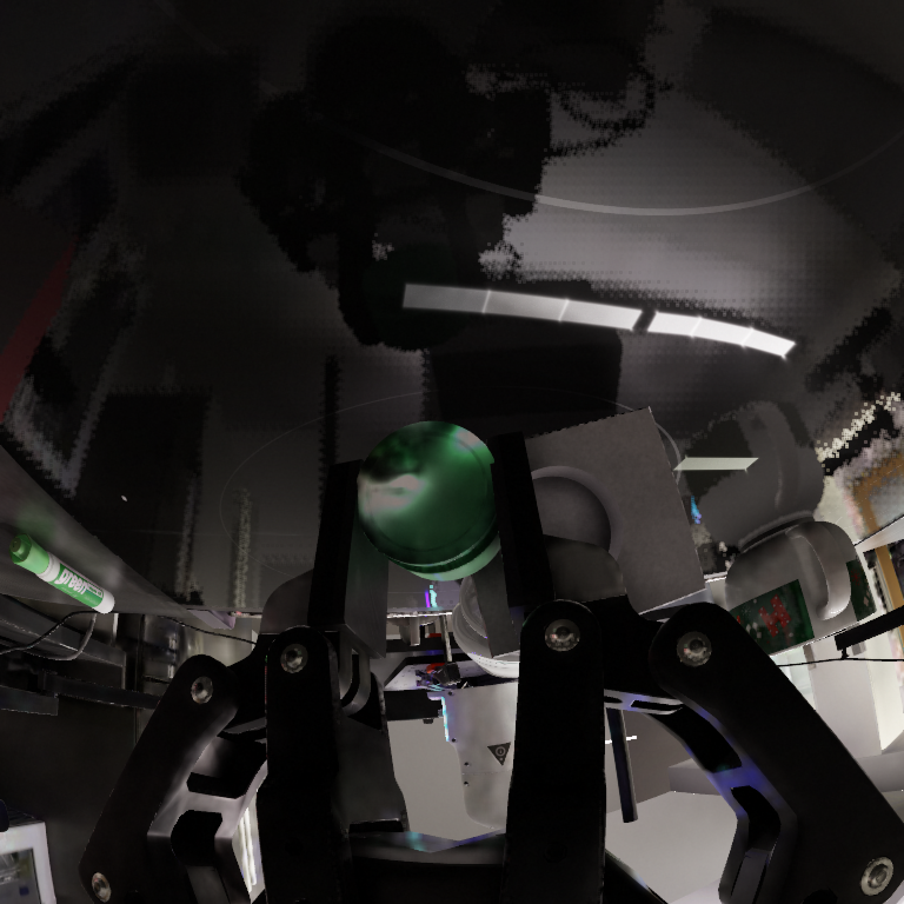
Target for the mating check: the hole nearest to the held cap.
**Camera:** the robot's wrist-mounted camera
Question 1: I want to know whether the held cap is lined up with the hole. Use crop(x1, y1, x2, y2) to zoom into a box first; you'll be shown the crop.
crop(180, 220, 690, 730)
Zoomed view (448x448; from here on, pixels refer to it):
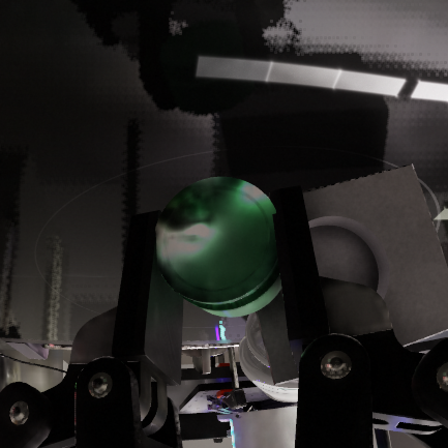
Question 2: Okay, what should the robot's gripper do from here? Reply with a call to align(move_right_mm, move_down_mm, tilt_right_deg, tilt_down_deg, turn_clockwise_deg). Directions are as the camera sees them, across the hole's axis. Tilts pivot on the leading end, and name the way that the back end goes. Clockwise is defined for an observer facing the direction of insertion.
align(27.6, 3.4, 7, 7, 0)
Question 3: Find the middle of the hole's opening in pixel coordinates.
(334, 272)
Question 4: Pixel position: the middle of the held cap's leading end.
(232, 259)
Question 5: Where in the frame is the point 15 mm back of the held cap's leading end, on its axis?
(218, 243)
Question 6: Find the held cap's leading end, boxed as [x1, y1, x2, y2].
[178, 206, 290, 317]
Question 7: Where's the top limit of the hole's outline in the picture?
(331, 215)
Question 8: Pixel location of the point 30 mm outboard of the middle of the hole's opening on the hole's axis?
(357, 257)
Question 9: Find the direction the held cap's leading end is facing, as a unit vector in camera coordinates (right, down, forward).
[0.19, 0.38, 0.90]
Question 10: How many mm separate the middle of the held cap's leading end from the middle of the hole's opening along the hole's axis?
Hard to tell from nearly end-on: probably 3 to 15 mm. A side view would settle it.
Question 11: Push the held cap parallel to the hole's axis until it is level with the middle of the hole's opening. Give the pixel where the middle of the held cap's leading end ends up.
(233, 261)
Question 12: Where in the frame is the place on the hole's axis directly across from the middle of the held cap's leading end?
(337, 270)
